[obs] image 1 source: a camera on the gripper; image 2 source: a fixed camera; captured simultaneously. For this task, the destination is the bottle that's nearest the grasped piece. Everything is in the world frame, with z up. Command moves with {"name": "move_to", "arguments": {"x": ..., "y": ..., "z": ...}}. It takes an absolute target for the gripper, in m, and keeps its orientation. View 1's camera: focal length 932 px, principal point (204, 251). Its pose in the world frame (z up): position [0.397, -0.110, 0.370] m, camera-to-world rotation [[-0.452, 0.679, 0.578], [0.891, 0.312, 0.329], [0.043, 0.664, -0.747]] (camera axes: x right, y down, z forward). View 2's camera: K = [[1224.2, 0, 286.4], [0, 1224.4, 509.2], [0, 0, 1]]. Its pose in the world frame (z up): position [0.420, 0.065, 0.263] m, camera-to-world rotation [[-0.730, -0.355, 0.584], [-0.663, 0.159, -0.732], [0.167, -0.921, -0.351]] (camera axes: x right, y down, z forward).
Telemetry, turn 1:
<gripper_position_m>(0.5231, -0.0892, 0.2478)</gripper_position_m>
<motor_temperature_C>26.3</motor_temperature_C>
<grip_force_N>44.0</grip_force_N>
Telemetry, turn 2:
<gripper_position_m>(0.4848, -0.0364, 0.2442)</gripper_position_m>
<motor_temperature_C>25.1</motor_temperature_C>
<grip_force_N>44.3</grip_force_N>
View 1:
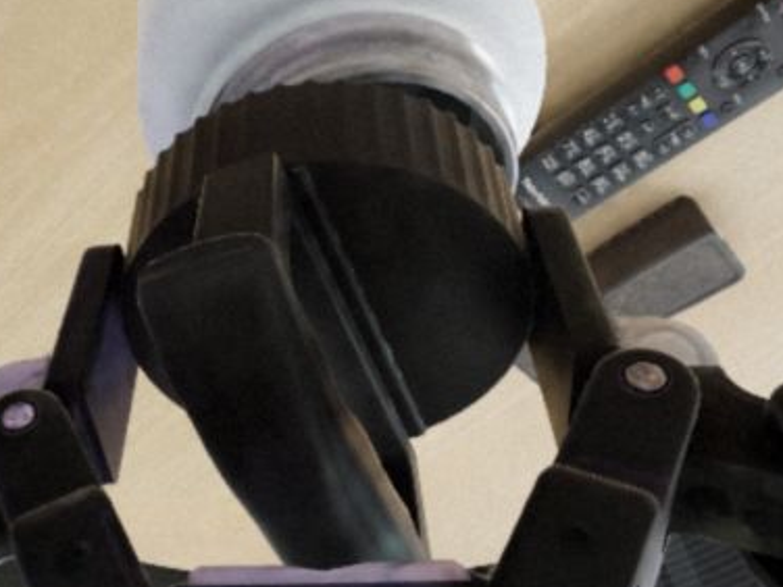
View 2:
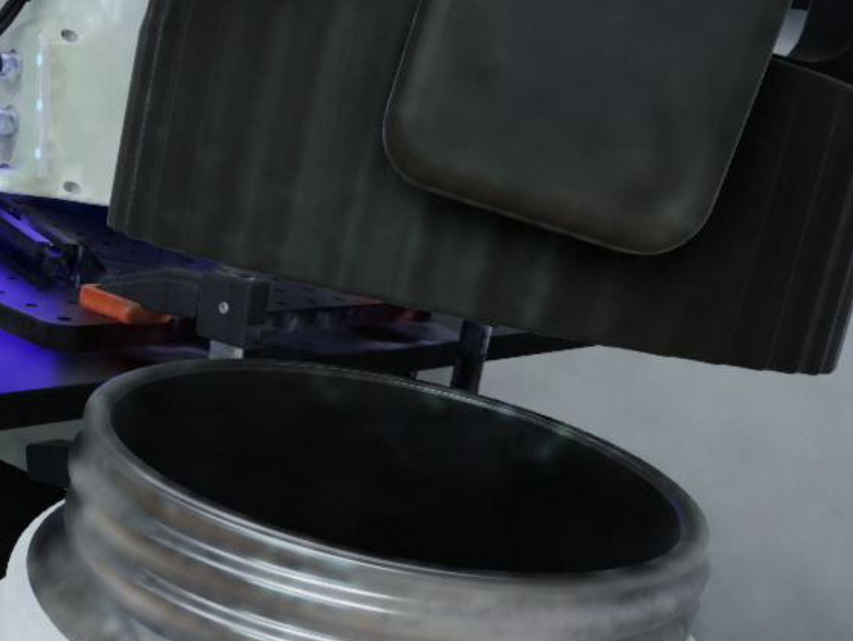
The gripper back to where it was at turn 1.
{"name": "move_to", "arguments": {"x": 0.5231, "y": -0.0892, "z": 0.2478}}

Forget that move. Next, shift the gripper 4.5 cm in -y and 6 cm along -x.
{"name": "move_to", "arguments": {"x": 0.4248, "y": -0.0814, "z": 0.2442}}
